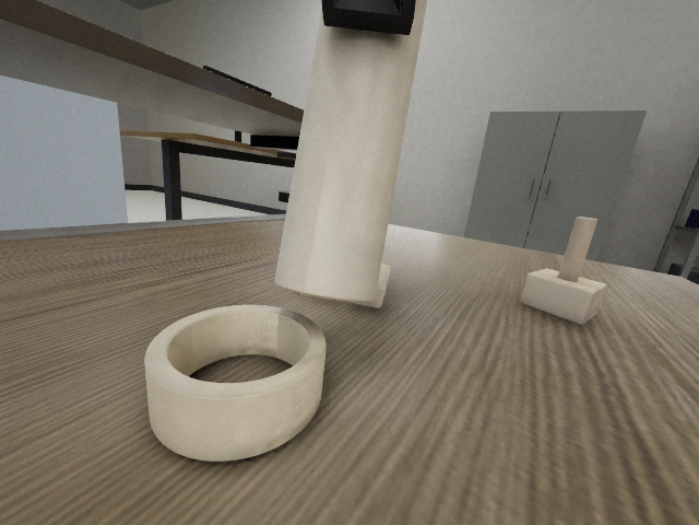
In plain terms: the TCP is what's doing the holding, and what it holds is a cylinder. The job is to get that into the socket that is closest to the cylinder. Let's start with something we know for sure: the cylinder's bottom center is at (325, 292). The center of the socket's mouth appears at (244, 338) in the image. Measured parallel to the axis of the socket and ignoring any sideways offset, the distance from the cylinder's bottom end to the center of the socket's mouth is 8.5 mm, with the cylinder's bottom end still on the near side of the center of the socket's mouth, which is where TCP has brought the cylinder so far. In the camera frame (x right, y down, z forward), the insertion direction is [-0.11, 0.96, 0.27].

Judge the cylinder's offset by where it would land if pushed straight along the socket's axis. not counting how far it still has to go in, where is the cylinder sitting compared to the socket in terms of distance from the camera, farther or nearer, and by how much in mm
farther, 11.5 mm
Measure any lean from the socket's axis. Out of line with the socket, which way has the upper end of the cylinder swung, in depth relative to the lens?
Away from the lens
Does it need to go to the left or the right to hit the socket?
left
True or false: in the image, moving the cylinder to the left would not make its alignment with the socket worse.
True
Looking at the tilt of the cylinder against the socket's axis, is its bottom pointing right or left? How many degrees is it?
Left, 6°
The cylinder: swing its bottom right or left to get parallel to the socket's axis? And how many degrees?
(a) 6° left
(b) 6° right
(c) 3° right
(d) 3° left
b
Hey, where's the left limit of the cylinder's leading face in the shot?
(273, 284)
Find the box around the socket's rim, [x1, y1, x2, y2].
[167, 309, 309, 381]
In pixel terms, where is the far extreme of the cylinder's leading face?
(319, 286)
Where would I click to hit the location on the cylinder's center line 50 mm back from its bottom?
(354, 122)
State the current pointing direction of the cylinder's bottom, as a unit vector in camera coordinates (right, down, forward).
[-0.17, 0.99, 0.01]
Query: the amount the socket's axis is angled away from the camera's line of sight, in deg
60°
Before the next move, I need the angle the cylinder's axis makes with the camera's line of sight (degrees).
83°
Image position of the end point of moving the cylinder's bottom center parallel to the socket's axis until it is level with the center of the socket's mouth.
(322, 318)
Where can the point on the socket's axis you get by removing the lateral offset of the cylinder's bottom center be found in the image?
(244, 307)
